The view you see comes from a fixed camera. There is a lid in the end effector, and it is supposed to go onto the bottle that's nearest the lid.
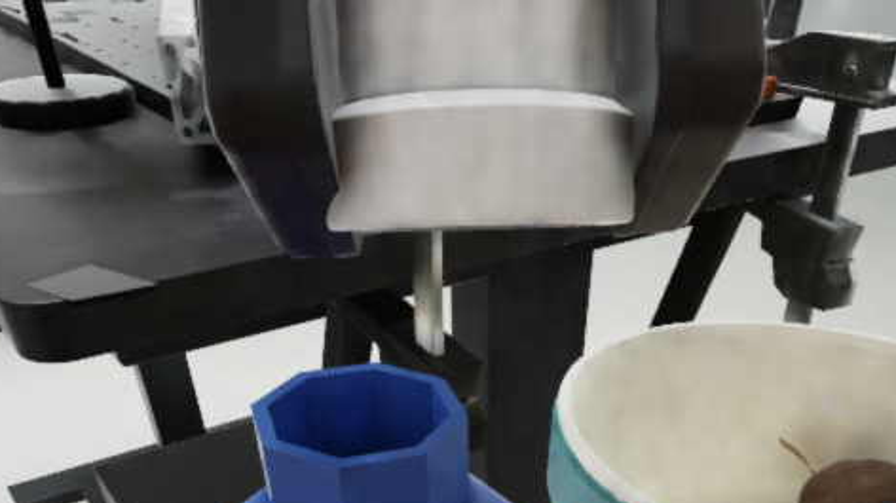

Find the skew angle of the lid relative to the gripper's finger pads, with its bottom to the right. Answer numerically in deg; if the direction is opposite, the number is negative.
-2
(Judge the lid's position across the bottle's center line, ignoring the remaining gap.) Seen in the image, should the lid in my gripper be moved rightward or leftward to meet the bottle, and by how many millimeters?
Leftward, 11.1 mm
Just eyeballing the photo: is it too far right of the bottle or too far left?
It's too far right.
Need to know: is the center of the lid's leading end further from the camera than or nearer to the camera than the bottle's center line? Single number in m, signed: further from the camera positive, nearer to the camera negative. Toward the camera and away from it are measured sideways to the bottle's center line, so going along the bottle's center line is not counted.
+0.0024
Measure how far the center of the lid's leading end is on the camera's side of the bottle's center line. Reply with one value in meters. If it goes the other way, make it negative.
-0.0024
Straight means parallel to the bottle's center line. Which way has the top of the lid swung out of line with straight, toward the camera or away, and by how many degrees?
Away from the camera, 18°
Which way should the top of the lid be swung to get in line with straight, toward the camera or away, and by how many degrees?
Toward the camera, 18°
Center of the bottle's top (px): (359, 408)
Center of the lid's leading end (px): (479, 227)
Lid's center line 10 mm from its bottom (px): (476, 75)
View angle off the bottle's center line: 63°
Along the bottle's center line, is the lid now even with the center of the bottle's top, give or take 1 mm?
No
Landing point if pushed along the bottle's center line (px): (479, 392)
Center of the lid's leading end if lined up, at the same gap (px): (340, 240)
